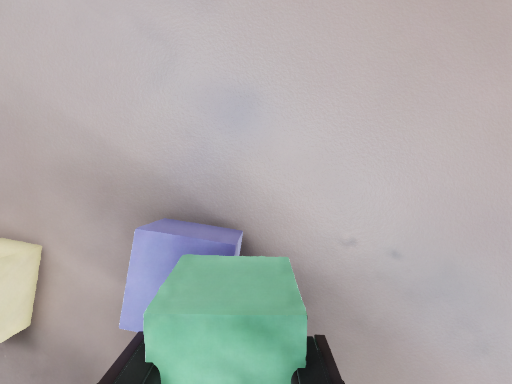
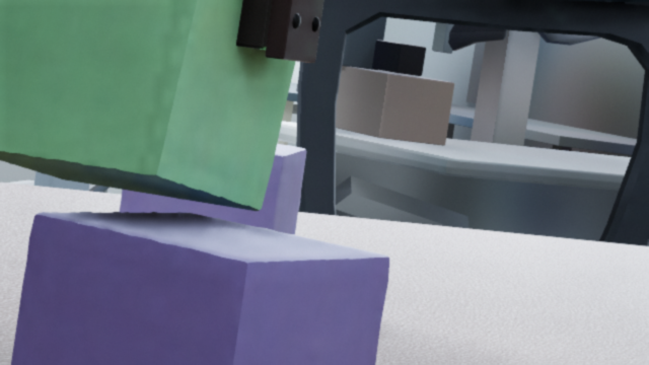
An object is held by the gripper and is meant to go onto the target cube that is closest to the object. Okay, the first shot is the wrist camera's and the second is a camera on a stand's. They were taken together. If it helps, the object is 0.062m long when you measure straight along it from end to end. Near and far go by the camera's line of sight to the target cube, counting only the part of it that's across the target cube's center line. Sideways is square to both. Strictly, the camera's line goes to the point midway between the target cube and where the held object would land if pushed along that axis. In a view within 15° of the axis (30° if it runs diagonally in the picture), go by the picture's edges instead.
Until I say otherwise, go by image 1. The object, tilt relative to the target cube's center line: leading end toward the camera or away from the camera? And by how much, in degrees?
Toward, 7°

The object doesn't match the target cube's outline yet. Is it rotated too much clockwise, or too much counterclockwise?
It's rotated too much counterclockwise.

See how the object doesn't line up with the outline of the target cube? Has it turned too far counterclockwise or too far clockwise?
counterclockwise

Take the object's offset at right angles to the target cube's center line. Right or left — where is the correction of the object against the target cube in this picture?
Left

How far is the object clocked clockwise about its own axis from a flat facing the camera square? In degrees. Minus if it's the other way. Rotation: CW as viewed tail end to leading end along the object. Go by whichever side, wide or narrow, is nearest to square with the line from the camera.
-6

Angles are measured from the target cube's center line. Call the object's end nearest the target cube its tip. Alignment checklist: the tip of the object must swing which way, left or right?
right

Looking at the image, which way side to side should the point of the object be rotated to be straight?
Right

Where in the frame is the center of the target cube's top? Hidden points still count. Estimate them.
(176, 287)

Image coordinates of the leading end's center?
(235, 305)

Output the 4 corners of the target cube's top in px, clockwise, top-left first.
(134, 226), (237, 244), (219, 348), (117, 329)

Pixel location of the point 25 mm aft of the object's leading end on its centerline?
(232, 331)

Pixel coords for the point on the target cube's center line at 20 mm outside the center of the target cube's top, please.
(167, 299)

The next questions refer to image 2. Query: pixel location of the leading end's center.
(105, 179)

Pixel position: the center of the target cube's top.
(215, 233)

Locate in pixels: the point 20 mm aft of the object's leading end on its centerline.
(122, 96)

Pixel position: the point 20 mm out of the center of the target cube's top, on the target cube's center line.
(228, 146)

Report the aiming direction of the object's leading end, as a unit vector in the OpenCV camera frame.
[-0.19, 0.98, -0.08]

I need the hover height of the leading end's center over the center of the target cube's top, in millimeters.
6.7 mm

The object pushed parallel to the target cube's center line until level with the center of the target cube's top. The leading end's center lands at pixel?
(101, 207)

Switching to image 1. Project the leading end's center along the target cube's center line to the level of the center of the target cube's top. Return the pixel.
(236, 301)

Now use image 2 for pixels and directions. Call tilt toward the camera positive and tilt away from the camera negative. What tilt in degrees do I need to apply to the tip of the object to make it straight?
-8°

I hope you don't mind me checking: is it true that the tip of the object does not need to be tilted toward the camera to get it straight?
Yes

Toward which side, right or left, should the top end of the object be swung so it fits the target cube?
left

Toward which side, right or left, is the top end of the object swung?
right
